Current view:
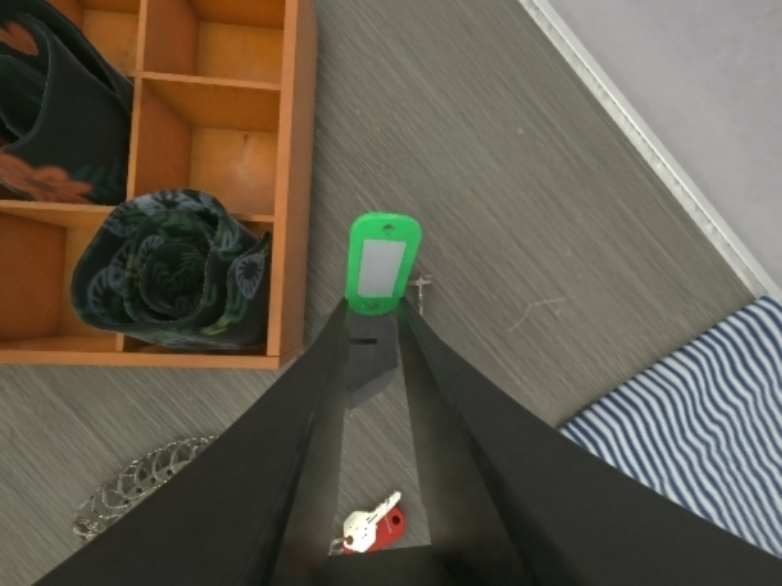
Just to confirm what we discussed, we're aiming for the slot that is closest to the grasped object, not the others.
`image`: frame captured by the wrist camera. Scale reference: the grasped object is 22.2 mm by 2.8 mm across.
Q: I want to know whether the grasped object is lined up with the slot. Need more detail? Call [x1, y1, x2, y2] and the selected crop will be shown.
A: [260, 180, 450, 370]
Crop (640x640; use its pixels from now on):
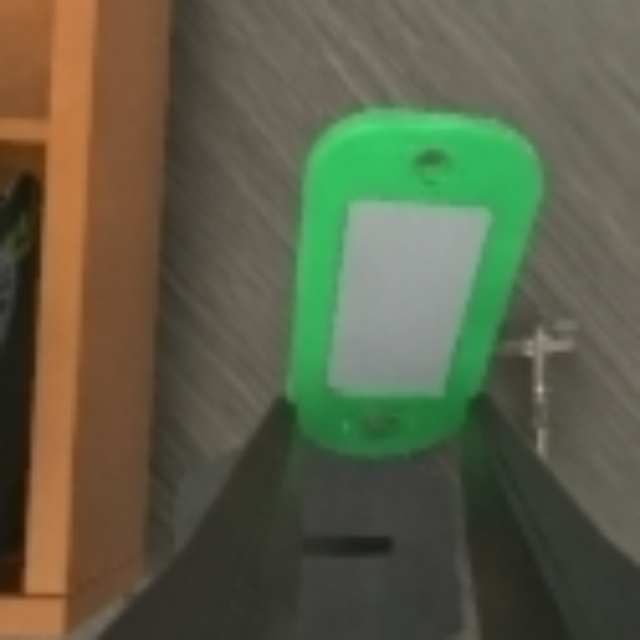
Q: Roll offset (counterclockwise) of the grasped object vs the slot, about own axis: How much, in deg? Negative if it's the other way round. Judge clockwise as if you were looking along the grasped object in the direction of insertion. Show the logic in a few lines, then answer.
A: Across its leading end, its midline runs from (328, 449) to (414, 450)
Matched to the slot, that would run from (328, 448) to (415, 451)
So it's rolled about 2° counterclockwise
=> 2
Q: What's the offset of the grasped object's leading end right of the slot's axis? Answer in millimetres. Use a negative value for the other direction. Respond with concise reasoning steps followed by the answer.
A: Leading end at (371, 449), slot at (318, 545)
Gap along the axis ≈ 26.4 mm
Pushed straight in, it lands at (354, 546)
Its miss has a component of 35.4 px right
Scale that way ≈ 6.64 px/mm
Offset = 35.4 / 6.64 = 5.3 mm
=> 5.3
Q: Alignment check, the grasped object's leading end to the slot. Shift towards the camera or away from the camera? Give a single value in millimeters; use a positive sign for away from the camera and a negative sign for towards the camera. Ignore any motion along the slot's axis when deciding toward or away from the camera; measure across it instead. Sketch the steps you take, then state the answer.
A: Leading end at (371, 449), slot at (318, 545)
Gap along the axis ≈ 26.4 mm
Pushed straight in, it lands at (354, 546)
Its miss has a component of 3.8 px away from the camera
Scale that way ≈ 6.03 px/mm
Offset = 3.8 / 6.03 = 0.6 mm
=> -0.6
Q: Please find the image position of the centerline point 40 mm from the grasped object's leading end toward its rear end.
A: (421, 206)
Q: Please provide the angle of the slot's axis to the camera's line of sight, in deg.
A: 27°
